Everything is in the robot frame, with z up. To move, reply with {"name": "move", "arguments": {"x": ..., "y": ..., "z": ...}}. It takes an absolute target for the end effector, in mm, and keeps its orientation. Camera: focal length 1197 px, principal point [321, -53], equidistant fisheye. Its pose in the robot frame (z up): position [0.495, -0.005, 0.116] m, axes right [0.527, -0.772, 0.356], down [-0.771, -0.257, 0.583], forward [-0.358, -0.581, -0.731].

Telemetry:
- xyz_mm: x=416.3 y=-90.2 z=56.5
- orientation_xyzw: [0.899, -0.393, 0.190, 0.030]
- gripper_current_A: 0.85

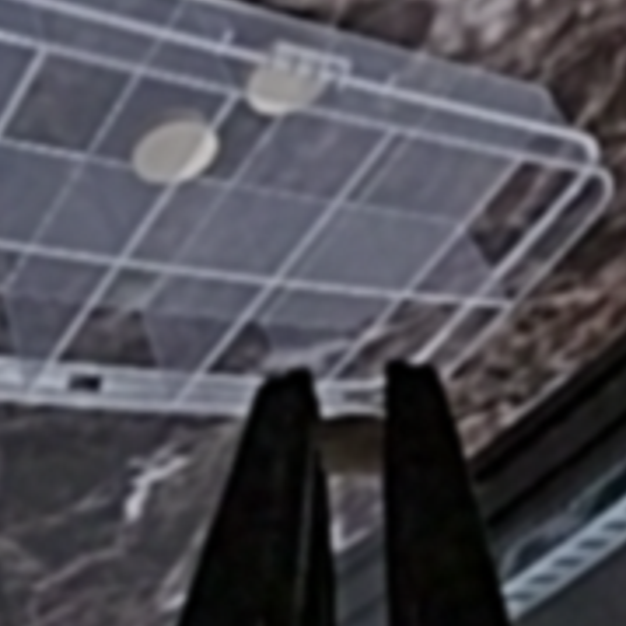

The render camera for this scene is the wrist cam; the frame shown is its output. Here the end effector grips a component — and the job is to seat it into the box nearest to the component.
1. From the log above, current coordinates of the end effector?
x=416.3 y=-90.2 z=56.5
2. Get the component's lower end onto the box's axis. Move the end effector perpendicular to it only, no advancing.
{"name": "move", "arguments": {"x": 416.7, "y": -90.3, "z": 56.5}}
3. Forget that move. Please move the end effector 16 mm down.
{"name": "move", "arguments": {"x": 416.3, "y": -90.2, "z": 40.5}}
